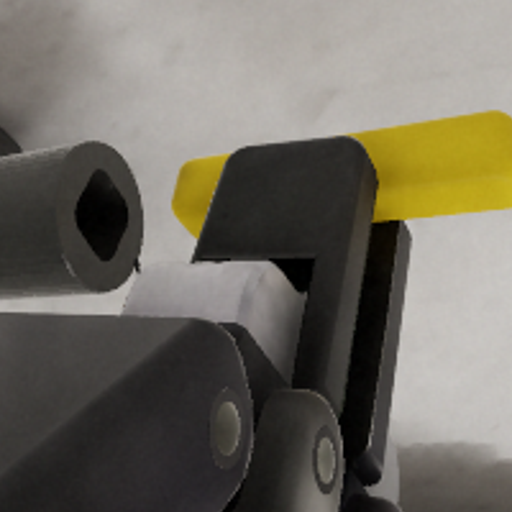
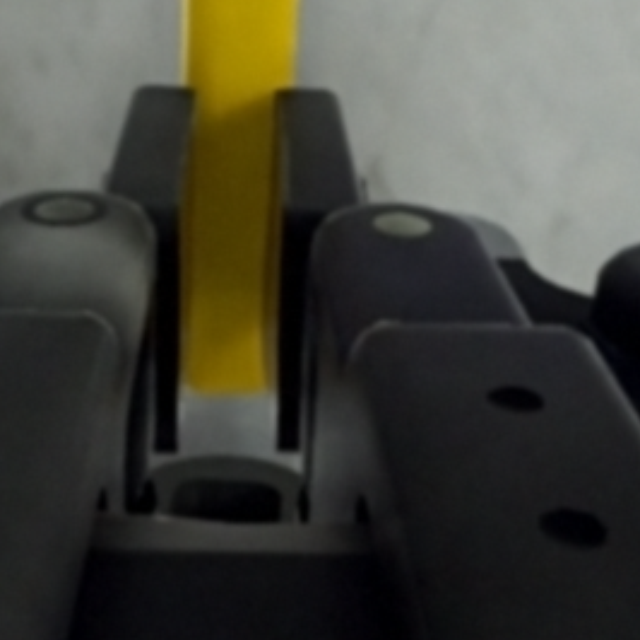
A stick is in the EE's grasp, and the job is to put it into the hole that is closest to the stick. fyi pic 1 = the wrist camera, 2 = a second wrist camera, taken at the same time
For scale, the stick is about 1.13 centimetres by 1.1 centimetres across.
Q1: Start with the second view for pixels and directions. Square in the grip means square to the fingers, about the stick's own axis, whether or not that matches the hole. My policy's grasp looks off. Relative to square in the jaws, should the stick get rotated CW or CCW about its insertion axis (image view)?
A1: CW
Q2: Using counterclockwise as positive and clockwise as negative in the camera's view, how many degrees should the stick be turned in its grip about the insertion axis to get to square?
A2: -6.3°
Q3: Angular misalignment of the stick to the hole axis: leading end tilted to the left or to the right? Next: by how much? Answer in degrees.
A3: Left, 0.1 deg
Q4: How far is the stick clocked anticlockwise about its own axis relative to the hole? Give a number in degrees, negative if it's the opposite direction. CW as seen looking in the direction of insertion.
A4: 11.1
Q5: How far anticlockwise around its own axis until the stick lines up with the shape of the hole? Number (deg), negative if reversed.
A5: -11.1
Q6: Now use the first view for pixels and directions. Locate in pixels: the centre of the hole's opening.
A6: x=103, y=214
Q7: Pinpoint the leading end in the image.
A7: x=184, y=201
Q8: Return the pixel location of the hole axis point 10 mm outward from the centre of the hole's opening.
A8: x=150, y=208
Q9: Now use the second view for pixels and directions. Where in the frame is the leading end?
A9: x=225, y=381
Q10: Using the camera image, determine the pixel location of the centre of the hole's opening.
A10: x=225, y=509
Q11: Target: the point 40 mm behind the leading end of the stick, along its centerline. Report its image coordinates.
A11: x=238, y=27
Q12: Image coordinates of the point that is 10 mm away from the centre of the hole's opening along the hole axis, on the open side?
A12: x=227, y=434
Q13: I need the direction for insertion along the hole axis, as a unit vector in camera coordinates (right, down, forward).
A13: [-0.04, 0.94, 0.35]
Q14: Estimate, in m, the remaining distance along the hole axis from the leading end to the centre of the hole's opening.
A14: 0.0168 m
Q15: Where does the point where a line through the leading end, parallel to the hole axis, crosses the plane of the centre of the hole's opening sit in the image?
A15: x=221, y=508
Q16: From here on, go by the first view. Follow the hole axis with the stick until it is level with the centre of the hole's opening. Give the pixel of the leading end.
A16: x=102, y=212
